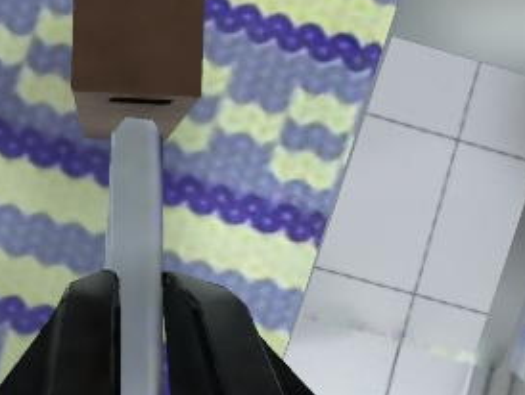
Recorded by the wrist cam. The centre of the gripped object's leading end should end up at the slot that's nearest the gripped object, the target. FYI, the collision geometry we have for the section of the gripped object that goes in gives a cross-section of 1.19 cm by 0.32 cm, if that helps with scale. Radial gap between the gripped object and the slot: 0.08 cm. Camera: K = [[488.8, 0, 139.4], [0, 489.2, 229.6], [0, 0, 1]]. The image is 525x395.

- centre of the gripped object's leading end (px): (138,119)
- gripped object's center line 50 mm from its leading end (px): (131,358)
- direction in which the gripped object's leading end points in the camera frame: [0.03, -1.00, 0.09]
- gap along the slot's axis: 3.1 mm
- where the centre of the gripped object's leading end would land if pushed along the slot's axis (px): (138,104)
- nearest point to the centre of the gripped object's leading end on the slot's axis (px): (140,116)

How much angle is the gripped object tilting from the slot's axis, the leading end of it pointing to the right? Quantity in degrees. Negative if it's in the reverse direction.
0

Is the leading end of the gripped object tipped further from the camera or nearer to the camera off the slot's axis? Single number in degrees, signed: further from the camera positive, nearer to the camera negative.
7

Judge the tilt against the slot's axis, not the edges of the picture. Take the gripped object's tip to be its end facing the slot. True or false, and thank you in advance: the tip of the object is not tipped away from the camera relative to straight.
False

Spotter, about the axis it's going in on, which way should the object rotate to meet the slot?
Counterclockwise

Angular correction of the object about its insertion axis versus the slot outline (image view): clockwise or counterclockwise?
counterclockwise

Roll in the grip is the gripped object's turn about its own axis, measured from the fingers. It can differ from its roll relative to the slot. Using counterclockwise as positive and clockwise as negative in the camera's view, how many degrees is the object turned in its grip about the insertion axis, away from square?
-11°

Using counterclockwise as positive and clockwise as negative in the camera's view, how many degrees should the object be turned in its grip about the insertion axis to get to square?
+11°

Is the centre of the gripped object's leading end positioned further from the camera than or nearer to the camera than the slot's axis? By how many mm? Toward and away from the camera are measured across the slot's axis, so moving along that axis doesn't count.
further, 3.4 mm
